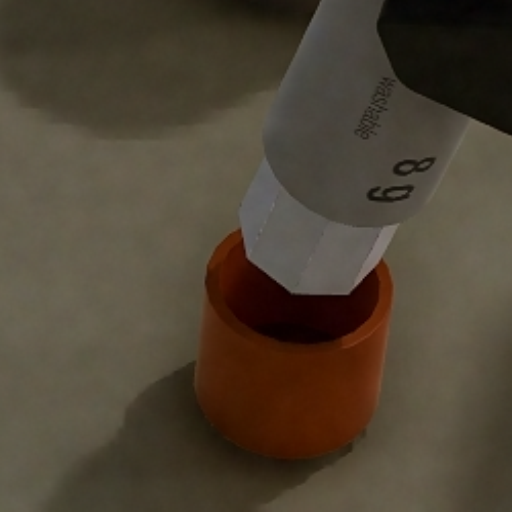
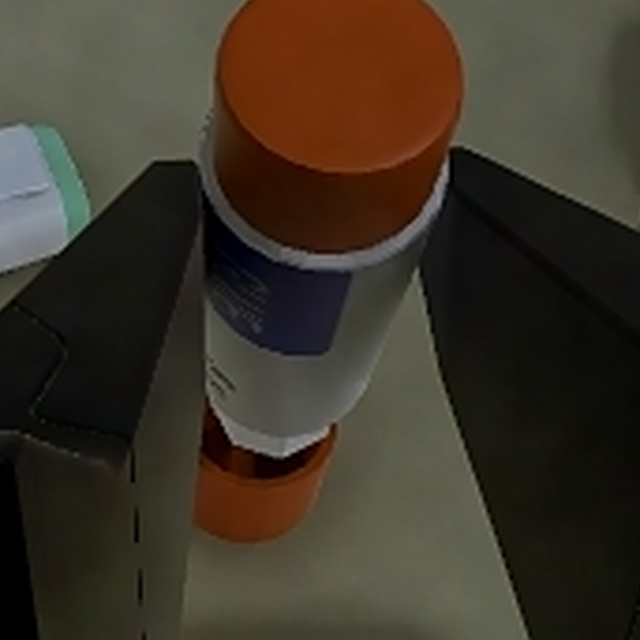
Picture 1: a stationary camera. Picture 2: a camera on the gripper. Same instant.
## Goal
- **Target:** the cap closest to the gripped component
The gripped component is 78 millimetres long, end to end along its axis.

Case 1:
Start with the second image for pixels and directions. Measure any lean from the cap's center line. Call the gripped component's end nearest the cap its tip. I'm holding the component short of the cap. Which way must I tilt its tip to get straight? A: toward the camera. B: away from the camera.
A
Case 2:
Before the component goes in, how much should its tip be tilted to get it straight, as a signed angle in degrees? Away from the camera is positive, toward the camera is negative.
-13°
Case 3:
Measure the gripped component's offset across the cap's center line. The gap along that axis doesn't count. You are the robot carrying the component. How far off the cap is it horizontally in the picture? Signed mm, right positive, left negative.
+1 mm
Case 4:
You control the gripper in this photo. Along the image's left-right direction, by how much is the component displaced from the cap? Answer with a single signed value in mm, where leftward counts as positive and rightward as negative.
-1 mm
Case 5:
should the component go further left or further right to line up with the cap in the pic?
further left
